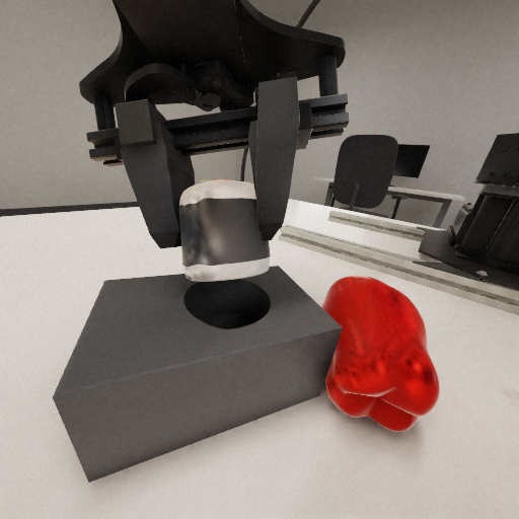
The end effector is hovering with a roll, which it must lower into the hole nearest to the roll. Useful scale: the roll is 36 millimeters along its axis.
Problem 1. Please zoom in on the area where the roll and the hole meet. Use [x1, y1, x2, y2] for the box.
[60, 160, 280, 380]
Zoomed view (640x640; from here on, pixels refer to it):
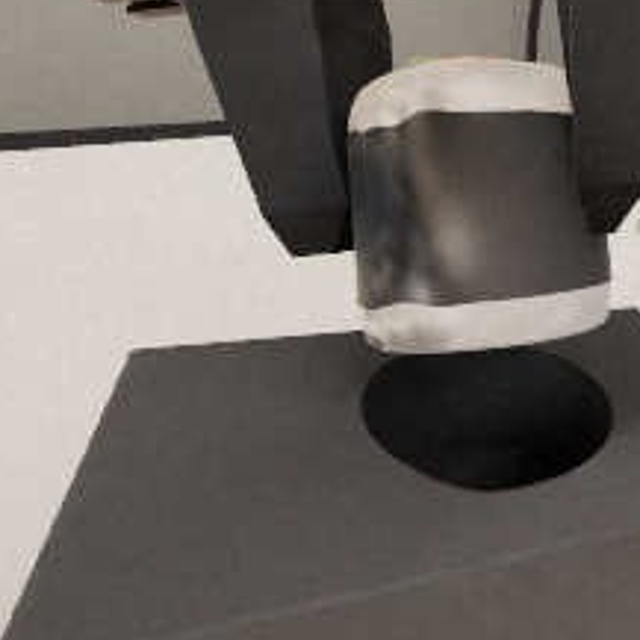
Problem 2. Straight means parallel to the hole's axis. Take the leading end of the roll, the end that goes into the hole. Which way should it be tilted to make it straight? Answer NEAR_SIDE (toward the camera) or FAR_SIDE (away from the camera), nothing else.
FAR_SIDE
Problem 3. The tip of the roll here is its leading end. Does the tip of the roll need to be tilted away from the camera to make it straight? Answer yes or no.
yes
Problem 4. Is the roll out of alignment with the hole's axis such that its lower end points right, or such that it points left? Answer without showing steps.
right
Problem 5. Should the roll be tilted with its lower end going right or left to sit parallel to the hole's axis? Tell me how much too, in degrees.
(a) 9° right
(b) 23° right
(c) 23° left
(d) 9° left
d
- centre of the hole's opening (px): (486, 401)
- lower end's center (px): (489, 331)
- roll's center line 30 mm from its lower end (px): (465, 116)
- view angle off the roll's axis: 82°
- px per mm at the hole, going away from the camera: 3.8
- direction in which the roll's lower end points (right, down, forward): [0.10, 0.99, 0.09]
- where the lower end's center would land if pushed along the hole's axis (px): (486, 403)
